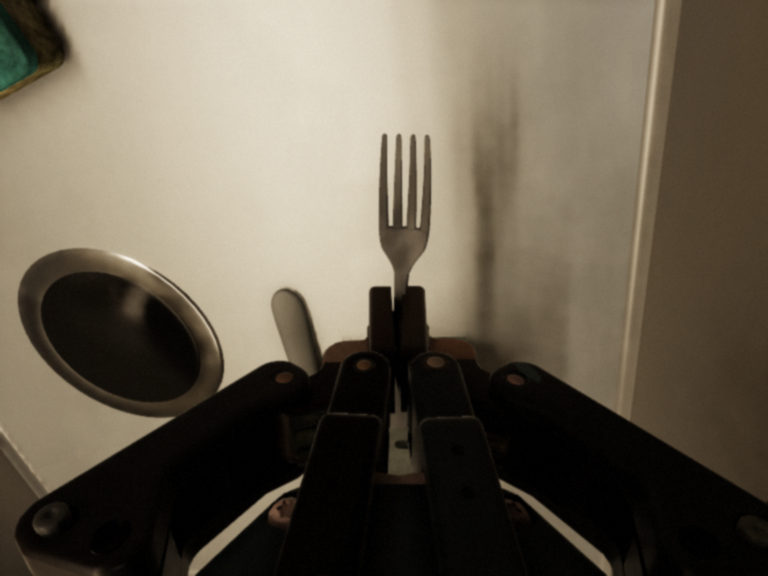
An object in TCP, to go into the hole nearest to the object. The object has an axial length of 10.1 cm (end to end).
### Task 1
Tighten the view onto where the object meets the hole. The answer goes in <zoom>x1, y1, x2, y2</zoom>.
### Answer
<zoom>350, 390, 450, 490</zoom>
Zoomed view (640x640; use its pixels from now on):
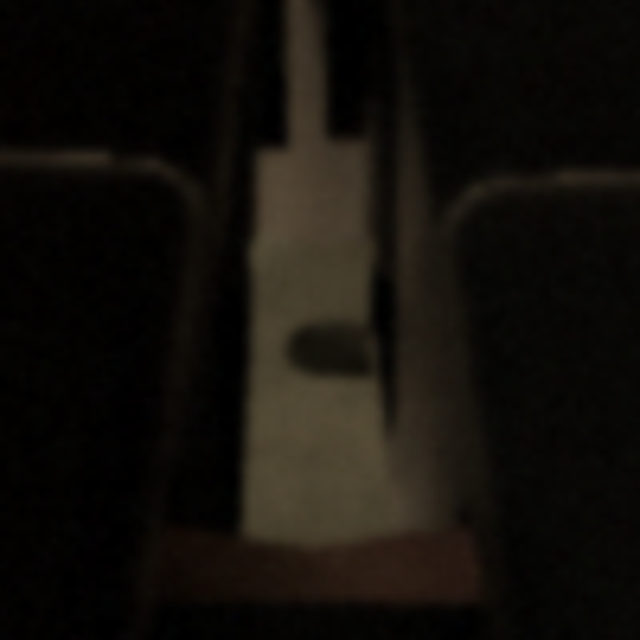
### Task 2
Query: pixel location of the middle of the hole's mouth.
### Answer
(351, 349)
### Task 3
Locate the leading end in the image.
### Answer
(312, 237)
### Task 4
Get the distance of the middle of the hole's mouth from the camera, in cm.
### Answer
19.8 cm
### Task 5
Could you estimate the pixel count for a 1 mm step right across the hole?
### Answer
17.3
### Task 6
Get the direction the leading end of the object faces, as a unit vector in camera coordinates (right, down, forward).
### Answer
[0.00, 0.89, 0.46]
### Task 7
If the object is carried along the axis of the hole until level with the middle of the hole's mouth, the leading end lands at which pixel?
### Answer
(342, 389)
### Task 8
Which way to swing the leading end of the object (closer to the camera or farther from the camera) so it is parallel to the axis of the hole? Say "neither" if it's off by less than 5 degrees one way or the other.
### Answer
neither
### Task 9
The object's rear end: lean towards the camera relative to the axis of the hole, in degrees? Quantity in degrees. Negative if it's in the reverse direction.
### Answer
-2
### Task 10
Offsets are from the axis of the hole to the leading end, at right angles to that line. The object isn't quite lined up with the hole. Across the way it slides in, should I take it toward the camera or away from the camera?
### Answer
away
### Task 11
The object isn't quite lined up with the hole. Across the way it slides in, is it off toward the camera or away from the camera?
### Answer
toward
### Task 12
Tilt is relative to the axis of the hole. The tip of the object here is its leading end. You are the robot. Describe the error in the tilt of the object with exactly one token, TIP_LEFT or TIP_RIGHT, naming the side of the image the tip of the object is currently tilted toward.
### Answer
TIP_LEFT
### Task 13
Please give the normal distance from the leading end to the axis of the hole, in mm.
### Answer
2.9 mm
